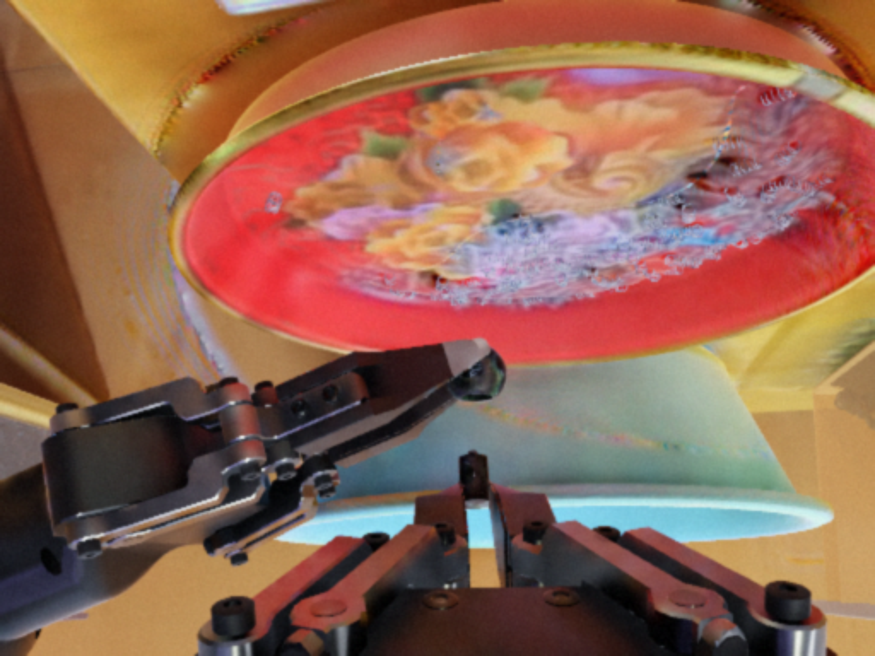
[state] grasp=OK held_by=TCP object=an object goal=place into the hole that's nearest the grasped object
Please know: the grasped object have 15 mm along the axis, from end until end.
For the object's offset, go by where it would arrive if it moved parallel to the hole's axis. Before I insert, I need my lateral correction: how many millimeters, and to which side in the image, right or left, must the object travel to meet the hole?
1.7 mm, right
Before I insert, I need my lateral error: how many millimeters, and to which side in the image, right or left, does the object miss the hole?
1.7 mm, left
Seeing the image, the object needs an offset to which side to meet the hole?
The right
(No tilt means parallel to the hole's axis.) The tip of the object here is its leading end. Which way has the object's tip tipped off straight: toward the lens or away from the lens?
Away from the lens, by 11°.
